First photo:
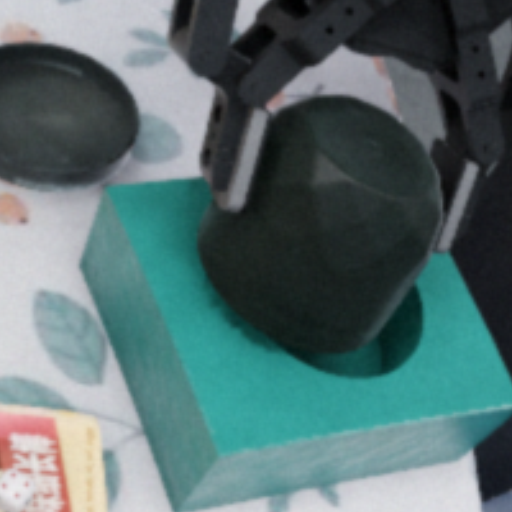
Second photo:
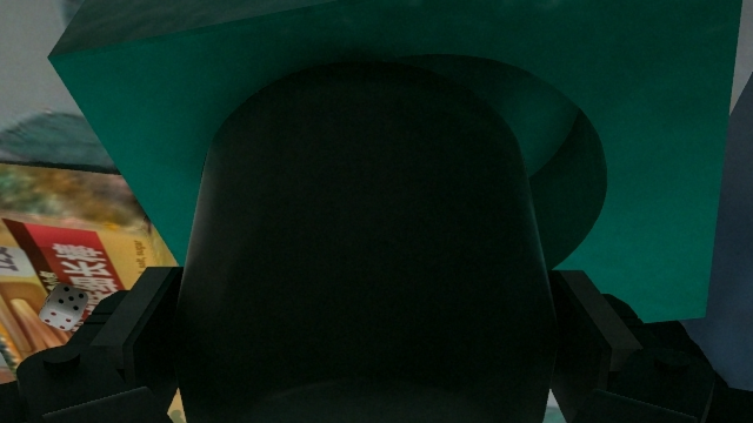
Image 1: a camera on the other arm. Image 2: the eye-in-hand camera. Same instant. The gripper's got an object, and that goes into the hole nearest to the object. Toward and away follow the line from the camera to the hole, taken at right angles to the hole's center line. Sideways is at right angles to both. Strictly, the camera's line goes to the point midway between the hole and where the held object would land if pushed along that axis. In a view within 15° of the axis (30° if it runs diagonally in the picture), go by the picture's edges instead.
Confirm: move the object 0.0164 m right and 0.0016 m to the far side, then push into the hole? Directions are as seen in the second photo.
Not yet. Swing the object's rear end 3° left and 5° to the far side, pivoting on its leading end. Then make that move, and push it straight in.

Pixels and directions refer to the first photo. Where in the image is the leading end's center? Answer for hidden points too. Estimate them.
[294, 268]

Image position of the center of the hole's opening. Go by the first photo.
[329, 284]

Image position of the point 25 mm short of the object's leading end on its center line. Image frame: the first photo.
[321, 226]

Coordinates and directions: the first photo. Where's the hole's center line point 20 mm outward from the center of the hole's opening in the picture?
[350, 254]

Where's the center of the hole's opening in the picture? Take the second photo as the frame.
[434, 198]

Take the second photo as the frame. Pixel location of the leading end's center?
[365, 205]

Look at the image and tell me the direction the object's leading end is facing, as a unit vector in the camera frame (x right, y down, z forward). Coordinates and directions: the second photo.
[-0.02, -0.64, 0.77]

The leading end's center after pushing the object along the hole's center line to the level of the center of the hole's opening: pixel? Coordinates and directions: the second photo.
[366, 191]

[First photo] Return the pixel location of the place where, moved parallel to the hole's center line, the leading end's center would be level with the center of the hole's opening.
[289, 276]
